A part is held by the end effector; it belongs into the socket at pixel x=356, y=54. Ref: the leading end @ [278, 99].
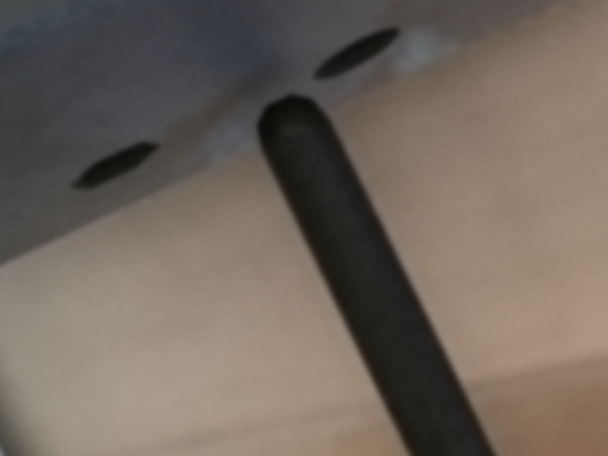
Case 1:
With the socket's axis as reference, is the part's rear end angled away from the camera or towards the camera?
away

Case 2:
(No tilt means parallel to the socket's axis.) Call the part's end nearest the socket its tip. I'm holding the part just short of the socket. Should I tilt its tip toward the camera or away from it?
Away from the camera.

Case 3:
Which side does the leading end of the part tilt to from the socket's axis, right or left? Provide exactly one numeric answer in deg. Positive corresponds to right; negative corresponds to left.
4

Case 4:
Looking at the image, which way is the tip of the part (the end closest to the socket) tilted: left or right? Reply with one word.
right

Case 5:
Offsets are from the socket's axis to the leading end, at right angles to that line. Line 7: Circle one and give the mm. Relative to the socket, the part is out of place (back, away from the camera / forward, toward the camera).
Forward, toward the camera, 6.5 mm

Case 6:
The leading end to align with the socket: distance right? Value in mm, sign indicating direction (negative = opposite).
5.9
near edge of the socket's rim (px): [351, 43]
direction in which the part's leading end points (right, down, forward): [-0.41, -0.88, -0.24]
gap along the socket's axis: 1.6 mm
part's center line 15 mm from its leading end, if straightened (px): [396, 306]
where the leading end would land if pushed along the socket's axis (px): [265, 77]
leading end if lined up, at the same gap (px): [368, 75]
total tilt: 15 deg
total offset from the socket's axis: 8.7 mm
